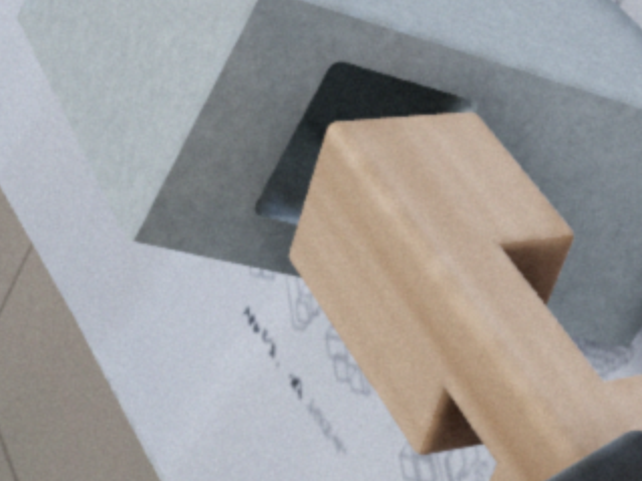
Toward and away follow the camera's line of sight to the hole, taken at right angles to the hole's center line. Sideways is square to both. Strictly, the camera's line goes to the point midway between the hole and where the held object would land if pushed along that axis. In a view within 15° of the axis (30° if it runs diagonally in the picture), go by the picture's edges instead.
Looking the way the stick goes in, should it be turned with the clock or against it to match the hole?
With it

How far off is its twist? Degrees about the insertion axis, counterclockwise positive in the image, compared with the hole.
+16

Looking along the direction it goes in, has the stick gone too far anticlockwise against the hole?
Yes

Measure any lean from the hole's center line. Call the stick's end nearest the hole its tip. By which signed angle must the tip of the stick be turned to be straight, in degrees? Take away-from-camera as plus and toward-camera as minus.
+7°

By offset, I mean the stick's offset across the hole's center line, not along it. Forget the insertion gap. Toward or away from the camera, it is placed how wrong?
Too much toward the camera

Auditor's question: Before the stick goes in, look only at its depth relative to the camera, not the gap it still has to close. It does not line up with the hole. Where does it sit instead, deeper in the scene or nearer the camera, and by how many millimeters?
Nearer the camera, 1.7 mm
